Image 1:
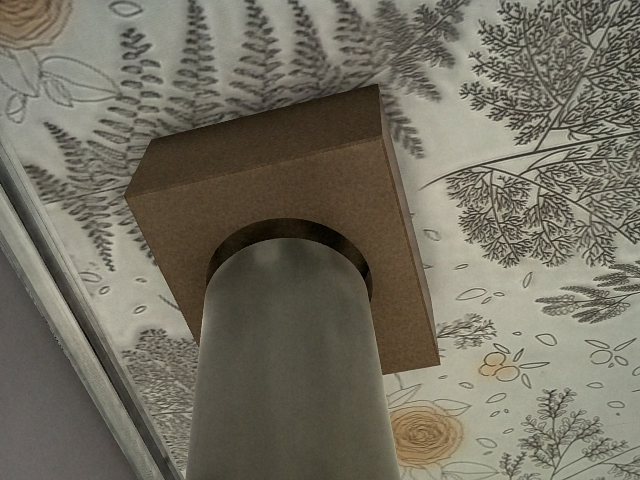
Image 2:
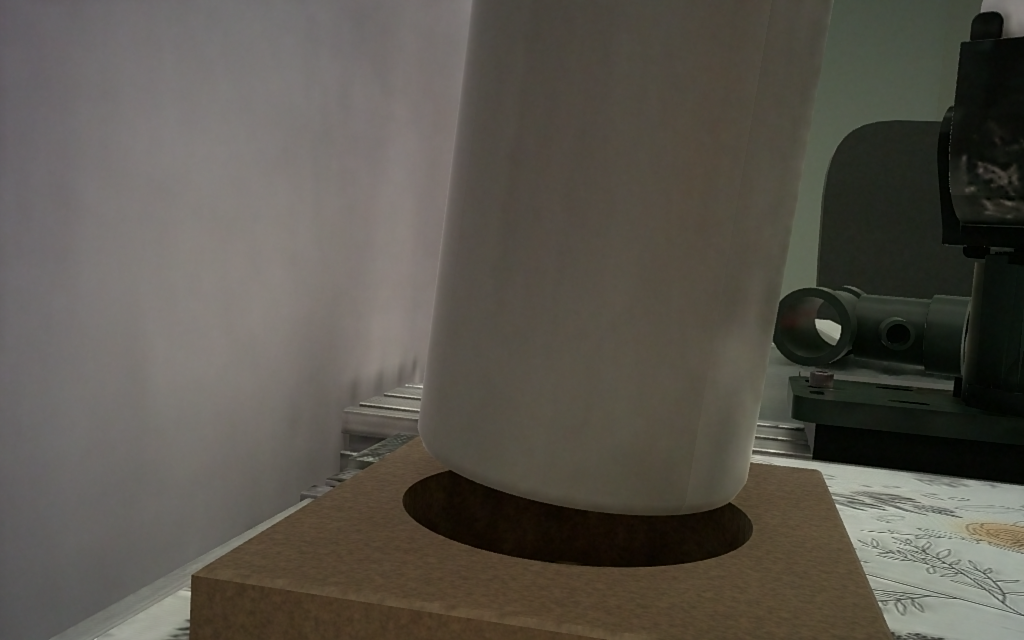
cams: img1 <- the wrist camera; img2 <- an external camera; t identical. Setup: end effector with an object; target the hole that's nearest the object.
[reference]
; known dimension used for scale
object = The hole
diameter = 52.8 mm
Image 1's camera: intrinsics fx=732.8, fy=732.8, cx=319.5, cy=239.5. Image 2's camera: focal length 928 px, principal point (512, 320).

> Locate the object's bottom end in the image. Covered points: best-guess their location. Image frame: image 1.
(286, 301)
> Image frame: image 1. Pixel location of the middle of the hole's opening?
(289, 288)
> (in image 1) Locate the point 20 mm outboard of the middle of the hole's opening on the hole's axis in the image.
(284, 330)
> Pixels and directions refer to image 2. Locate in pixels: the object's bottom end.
(578, 456)
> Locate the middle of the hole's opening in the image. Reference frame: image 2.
(575, 505)
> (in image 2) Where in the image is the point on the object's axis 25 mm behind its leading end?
(603, 295)
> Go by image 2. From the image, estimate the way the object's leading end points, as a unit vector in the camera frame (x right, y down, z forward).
[-0.14, 0.98, 0.14]
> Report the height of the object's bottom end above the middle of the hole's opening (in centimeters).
0.7
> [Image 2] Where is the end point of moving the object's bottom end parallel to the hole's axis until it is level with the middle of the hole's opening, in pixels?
(575, 504)
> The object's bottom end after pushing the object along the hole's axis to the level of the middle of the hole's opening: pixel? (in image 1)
(288, 286)
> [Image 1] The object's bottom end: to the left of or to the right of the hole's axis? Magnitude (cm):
0.0 cm
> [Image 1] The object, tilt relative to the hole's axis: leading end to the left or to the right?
left
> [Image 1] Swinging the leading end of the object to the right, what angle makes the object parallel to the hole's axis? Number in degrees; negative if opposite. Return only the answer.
5
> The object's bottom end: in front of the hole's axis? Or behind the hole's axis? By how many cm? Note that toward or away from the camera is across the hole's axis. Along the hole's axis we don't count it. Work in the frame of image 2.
0.1 cm behind
